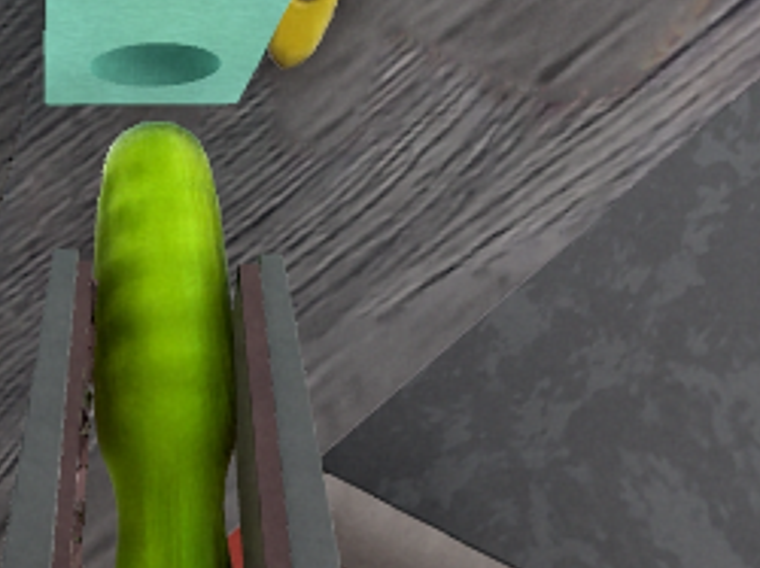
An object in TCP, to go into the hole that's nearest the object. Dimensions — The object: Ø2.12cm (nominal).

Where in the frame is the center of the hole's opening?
(155,66)
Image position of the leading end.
(154,134)
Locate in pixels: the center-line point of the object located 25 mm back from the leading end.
(161,278)
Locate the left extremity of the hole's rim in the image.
(89,68)
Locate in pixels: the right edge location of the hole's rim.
(221,64)
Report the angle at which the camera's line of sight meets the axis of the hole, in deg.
71
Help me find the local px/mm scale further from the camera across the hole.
1.9
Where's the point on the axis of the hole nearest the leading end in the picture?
(157,129)
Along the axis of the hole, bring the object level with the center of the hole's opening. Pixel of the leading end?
(153,71)
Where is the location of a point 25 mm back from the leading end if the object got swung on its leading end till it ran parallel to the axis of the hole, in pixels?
(158,289)
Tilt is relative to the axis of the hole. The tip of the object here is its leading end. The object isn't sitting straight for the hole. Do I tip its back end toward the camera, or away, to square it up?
Away
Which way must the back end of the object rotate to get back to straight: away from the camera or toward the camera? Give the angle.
Away from the camera, 15°
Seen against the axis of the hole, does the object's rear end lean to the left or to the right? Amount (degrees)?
1° right
